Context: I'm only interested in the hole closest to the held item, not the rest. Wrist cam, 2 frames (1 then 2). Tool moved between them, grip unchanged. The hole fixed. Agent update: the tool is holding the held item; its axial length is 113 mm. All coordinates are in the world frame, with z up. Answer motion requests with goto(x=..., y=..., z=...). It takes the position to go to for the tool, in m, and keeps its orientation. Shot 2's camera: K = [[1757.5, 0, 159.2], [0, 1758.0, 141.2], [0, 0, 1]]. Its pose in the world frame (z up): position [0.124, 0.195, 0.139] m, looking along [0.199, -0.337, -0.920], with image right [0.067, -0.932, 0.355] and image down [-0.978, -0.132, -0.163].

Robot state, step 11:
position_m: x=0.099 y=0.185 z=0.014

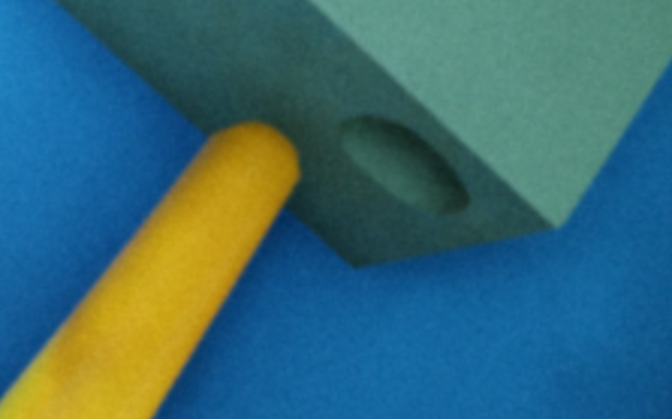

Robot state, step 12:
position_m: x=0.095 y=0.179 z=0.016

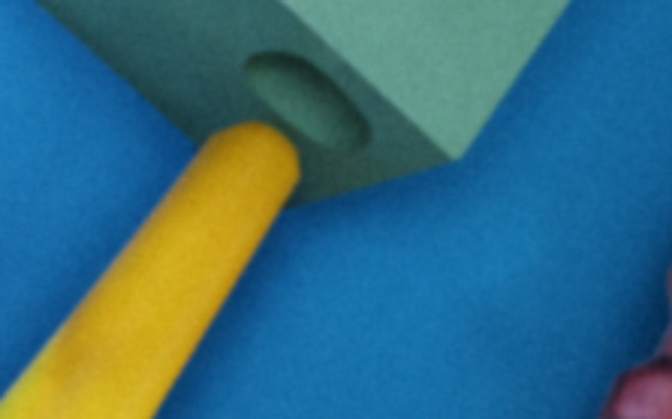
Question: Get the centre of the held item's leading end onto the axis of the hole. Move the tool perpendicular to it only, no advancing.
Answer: goto(x=0.096, y=0.180, z=0.024)
